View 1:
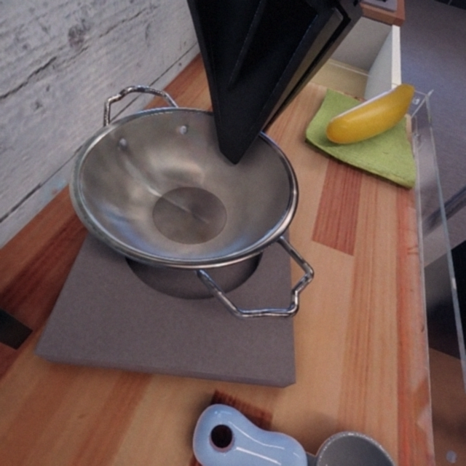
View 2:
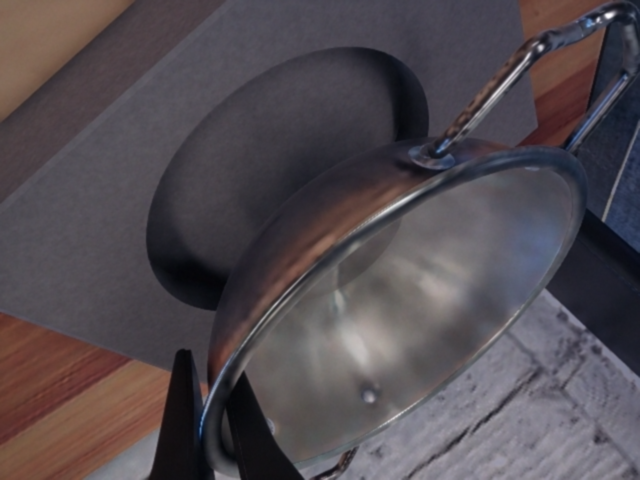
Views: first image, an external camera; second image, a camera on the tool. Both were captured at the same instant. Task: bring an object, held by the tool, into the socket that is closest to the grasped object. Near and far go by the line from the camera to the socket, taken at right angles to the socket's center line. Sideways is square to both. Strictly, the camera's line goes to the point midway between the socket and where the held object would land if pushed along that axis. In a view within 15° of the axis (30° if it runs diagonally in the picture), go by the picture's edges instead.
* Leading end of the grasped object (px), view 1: [189, 214]
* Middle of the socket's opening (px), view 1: [195, 232]
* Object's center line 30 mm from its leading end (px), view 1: [191, 171]
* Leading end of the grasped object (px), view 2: [338, 242]
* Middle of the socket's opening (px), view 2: [301, 196]
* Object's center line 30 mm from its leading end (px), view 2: [414, 336]
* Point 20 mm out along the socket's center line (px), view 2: [346, 249]
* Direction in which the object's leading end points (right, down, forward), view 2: [-0.53, -0.66, 0.54]
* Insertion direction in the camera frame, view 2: [-0.54, -0.65, 0.54]
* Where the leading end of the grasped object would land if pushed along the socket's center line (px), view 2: [305, 204]
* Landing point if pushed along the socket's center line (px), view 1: [188, 230]
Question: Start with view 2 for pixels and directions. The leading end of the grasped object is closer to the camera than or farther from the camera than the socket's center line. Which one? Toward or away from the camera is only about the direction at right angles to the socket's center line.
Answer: Farther
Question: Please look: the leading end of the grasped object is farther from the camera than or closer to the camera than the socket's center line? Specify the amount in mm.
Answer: Farther, 3.9 mm
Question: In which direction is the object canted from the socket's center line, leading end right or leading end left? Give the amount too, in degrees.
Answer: Right, 1°
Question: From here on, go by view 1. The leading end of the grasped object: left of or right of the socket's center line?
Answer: Left
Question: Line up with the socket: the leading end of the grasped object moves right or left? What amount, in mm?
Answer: Right, 3.8 mm
